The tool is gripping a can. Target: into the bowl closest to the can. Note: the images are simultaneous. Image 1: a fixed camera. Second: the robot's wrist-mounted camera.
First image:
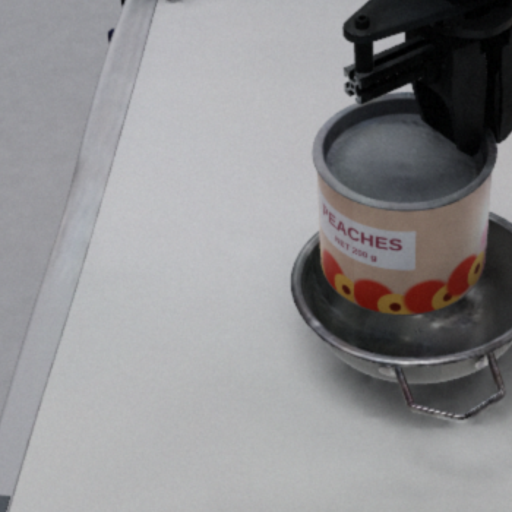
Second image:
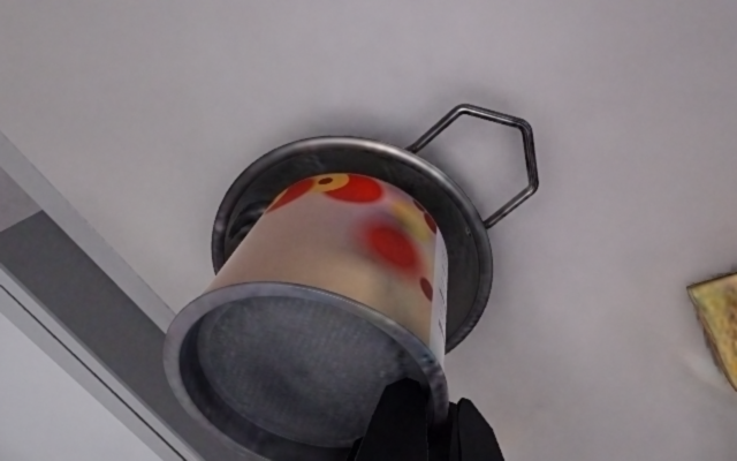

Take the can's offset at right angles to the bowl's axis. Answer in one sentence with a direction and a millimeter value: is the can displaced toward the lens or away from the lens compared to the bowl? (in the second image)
It is displaced 9 mm toward the lens.

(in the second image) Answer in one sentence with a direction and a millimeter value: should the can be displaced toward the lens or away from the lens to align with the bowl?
It should be displaced 9 mm away from the lens.

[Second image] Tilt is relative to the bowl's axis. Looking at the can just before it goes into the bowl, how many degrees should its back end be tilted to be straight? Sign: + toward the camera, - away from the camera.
+3.9°
